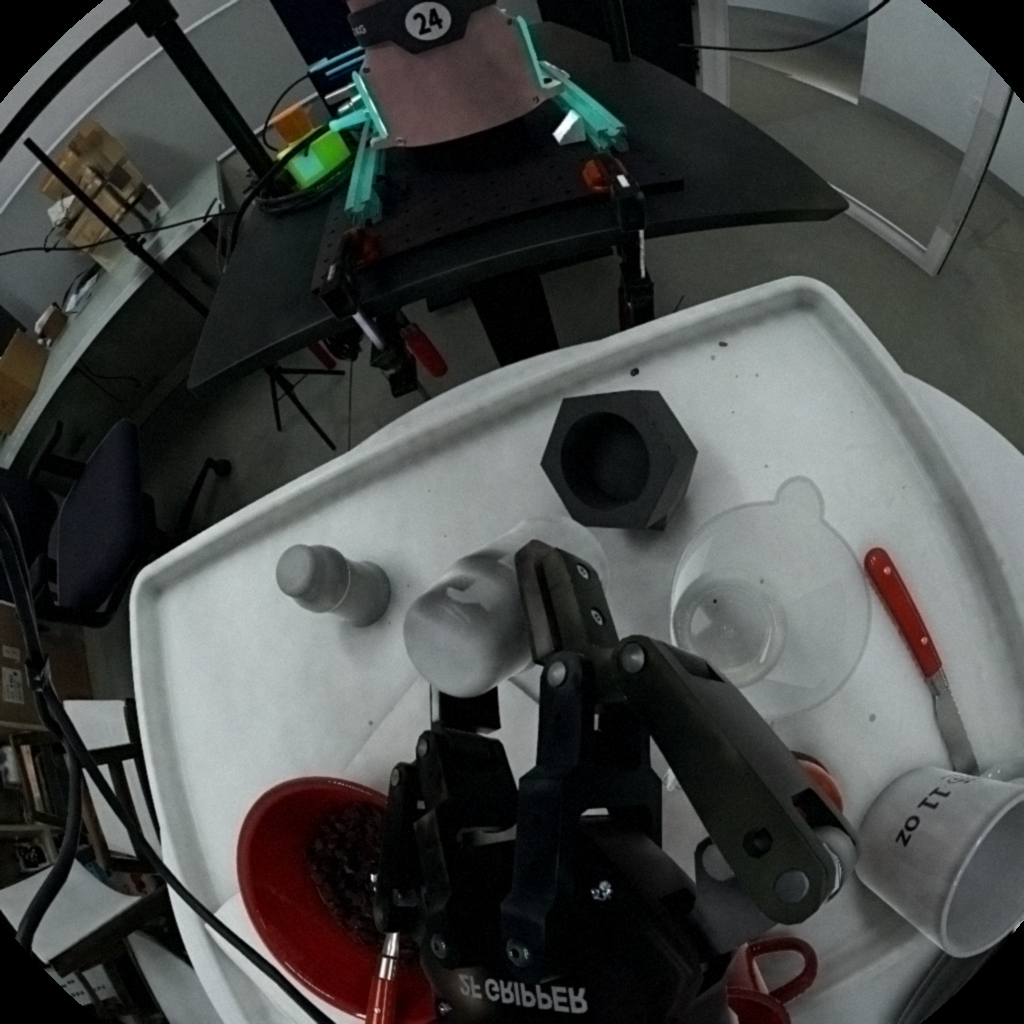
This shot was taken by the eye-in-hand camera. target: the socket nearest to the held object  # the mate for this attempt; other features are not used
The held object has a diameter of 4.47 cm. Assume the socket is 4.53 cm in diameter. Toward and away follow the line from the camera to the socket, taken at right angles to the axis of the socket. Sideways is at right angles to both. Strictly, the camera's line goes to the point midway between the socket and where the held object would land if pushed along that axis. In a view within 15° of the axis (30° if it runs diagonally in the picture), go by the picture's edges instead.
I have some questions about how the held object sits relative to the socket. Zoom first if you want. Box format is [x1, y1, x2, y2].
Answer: [200, 350, 630, 780]
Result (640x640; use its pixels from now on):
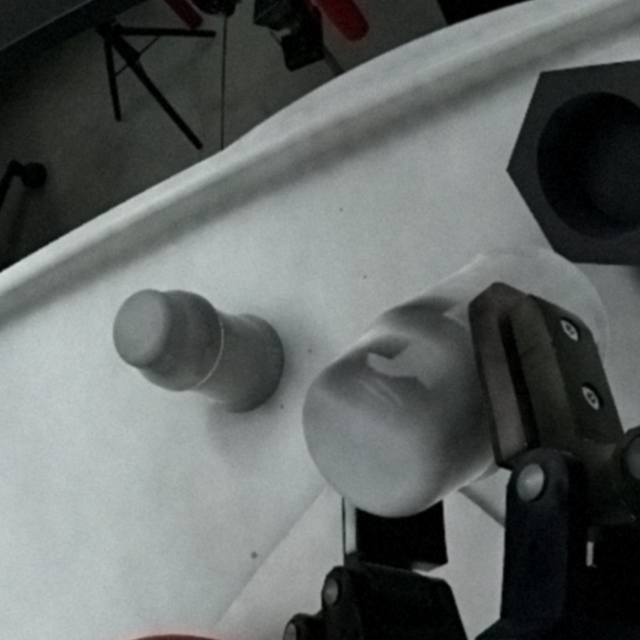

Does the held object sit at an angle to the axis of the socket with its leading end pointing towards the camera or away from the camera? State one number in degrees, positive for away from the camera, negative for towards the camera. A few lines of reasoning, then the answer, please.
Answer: Leading end at x=526, y=328
50 mm back along its center line: x=421, y=405
If it were straight, that would be at x=387, y=406
The difference has a component of 28.4 px towards the camera
At about 3.18 px/mm, that's 28.4 / 3.18 = 8.9 mm
Its back end leans asin(8.9 / 50) = 10° that way, so its leading end points away from the camera
Answer: +10

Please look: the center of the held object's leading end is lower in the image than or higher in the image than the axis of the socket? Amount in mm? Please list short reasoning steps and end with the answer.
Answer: Leading end at x=526, y=328, socket at x=599, y=166
Gap along the axis ≈ 48.0 mm
Pushed straight in, it lands at x=611, y=278
Its miss has a component of 106.8 px down in the image
Scale that way ≈ 3.27 px/mm
Offset = 106.8 / 3.27 = 32.7 mm
Answer: lower, 32.7 mm

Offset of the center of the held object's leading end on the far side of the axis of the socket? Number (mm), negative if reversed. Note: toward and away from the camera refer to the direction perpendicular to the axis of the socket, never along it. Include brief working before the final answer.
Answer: Leading end at x=526, y=328, socket at x=599, y=166
Gap along the axis ≈ 48.0 mm
Pushed straight in, it lands at x=611, y=278
Its miss has a component of 34.6 px away from the camera
Scale that way ≈ 2.82 px/mm
Offset = 34.6 / 2.82 = 12.3 mm
Answer: +12.3
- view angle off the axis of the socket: 29°
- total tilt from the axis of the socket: 10°
